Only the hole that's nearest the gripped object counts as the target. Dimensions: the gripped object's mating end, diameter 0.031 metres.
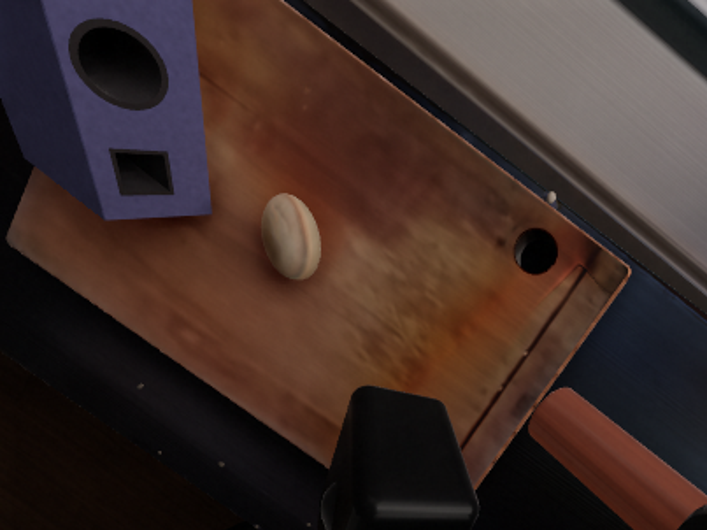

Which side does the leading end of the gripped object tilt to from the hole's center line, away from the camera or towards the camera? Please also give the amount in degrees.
25° away

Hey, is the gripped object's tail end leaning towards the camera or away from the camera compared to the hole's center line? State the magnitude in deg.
25° towards

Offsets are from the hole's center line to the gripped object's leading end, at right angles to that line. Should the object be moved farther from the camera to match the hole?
Yes
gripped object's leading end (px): [549, 411]
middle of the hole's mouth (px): [123, 68]
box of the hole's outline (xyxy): [78, 27, 161, 103]
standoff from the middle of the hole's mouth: 280.9 mm
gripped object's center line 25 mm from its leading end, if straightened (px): [588, 442]
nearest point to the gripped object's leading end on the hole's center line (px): [549, 411]
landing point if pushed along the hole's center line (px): [76, 29]
